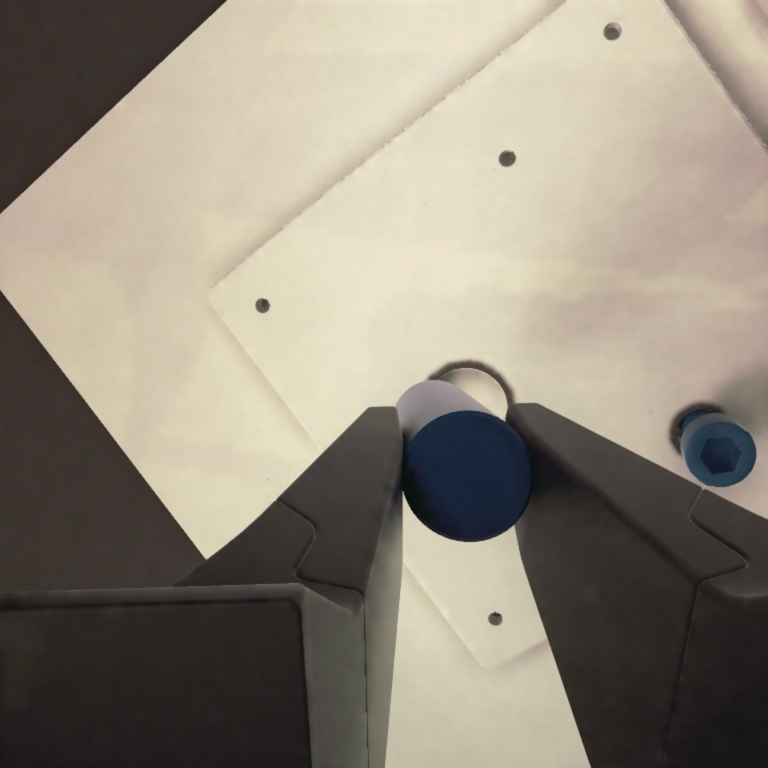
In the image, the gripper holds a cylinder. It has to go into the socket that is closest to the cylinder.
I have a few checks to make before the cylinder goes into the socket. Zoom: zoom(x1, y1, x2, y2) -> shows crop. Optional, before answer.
zoom(200, 250, 640, 690)
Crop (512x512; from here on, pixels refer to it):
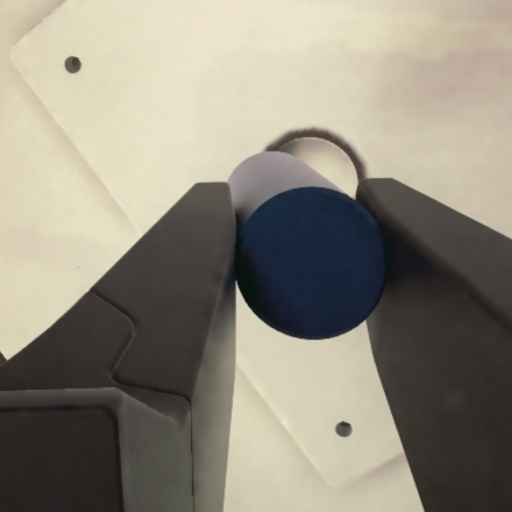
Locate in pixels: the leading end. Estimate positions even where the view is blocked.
[273, 202]
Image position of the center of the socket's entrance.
[309, 184]
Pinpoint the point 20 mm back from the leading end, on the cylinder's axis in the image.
[285, 221]
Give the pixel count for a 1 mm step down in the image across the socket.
5.1
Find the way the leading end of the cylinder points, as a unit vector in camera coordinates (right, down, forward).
[-0.02, -0.08, 1.00]
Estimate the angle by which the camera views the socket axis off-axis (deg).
15
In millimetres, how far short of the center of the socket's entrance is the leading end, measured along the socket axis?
Hard to tell when looking along the axis: probably 16 to 35 mm. A side view would help.
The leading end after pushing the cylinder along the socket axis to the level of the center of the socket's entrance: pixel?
[294, 157]
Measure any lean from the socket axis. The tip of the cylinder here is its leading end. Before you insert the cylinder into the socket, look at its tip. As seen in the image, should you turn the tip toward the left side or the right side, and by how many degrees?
The right side, 12 degrees
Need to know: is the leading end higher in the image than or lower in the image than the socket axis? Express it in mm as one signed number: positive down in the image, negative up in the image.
-5
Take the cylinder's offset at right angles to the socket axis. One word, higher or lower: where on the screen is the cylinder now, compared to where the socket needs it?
higher
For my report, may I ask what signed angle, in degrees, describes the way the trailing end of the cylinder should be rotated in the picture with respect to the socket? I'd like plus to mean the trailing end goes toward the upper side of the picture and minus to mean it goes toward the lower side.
-8°
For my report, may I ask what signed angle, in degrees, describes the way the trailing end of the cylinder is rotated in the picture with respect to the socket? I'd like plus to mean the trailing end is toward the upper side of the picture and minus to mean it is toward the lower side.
+8°
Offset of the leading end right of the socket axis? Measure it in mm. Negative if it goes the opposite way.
-3
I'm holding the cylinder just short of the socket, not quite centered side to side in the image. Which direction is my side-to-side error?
Leftward.
